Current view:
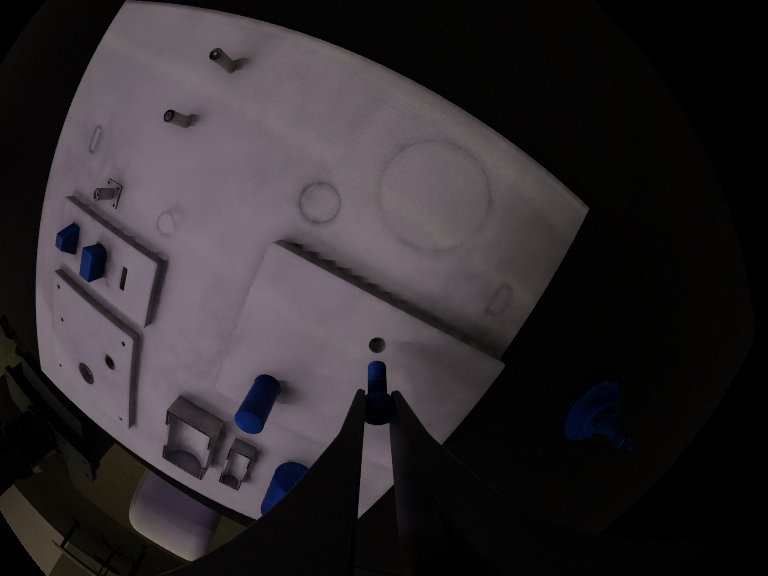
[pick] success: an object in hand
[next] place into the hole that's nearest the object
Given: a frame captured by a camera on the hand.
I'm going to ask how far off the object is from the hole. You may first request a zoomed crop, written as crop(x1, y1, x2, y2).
crop(300, 280, 450, 430)
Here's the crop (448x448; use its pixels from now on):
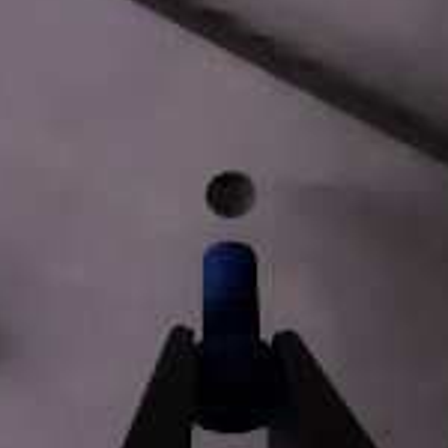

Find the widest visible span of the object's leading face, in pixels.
54

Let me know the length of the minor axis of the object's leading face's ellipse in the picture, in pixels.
38

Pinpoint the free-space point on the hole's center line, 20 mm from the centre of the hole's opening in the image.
(233, 249)

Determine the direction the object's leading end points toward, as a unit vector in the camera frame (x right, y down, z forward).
[-0.02, -0.50, 0.86]

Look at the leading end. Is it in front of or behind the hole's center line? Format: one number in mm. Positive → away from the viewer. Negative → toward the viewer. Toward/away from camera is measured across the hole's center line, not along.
-3

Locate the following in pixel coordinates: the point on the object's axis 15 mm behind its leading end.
(230, 332)

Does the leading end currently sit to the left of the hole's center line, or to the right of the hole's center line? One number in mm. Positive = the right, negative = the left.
-1

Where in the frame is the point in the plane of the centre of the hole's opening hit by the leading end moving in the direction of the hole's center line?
(227, 178)

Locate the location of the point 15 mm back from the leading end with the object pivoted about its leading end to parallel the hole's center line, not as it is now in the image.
(231, 311)

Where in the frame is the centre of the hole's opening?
(231, 195)

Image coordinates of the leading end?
(229, 257)

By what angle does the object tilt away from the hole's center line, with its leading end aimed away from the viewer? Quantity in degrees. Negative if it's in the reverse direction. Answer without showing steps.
-15

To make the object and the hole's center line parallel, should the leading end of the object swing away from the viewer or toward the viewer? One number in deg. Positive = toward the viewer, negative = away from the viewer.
-15

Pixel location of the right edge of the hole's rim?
(256, 194)

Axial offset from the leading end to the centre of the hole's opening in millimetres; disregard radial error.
28 mm
